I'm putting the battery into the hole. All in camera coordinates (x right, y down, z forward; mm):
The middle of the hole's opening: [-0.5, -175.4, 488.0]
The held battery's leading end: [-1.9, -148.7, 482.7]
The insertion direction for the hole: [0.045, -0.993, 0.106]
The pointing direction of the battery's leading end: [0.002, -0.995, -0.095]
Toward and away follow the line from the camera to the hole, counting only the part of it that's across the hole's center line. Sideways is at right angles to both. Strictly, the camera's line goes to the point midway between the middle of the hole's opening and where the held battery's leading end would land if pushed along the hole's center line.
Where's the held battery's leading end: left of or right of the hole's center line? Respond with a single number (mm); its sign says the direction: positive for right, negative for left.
-0.2
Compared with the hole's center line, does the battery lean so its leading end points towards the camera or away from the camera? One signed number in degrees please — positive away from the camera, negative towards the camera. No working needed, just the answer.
-12
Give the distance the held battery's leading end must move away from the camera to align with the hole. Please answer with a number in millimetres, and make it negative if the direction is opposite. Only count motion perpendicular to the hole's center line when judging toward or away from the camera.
2.5
